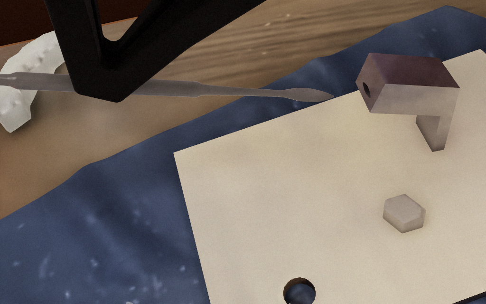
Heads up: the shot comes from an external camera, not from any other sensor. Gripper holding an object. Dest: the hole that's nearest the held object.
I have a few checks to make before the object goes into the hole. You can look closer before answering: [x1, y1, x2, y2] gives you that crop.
[260, 20, 400, 160]
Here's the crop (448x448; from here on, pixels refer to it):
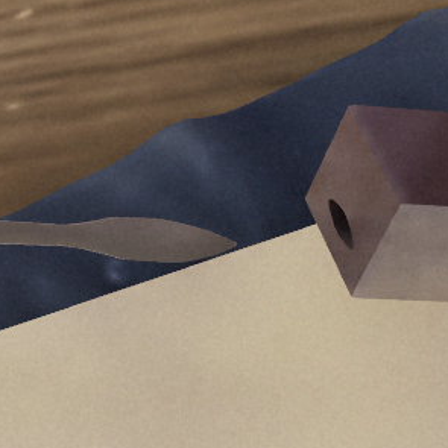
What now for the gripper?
Move the object 0.29 cm toward the top of the picture and 0.89 cm nearer to the camera. Then slide it straight in.
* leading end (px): (236, 243)
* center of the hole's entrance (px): (341, 223)
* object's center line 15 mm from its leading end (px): (112, 238)
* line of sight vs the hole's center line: 61 degrees
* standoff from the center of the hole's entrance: 0.80 cm
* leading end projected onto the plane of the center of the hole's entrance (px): (300, 246)
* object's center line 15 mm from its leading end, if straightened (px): (112, 237)
